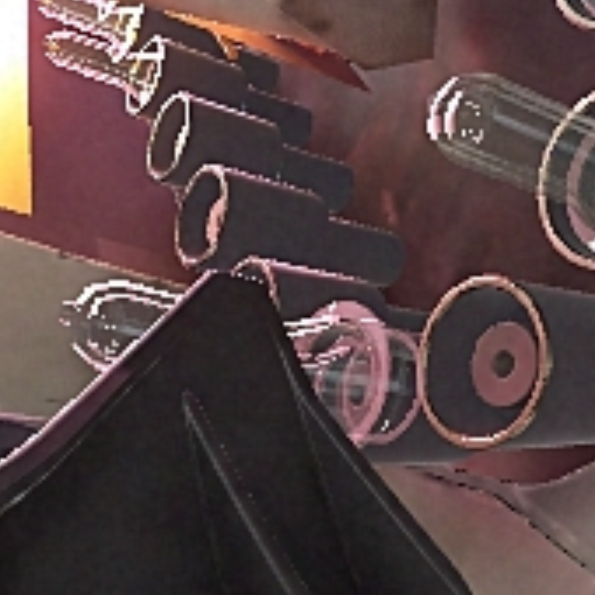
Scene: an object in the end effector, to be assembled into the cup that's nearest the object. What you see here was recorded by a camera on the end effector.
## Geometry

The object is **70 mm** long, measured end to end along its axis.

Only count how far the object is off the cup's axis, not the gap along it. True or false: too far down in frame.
True
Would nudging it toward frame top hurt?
No
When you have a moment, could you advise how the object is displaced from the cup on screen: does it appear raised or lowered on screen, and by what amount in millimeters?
Lowered, 6.8 mm
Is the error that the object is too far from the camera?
Yes
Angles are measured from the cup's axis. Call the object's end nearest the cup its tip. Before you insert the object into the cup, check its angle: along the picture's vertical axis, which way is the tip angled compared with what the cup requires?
Down
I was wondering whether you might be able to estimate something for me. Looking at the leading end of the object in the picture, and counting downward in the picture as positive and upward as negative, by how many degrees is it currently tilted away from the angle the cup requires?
+4°
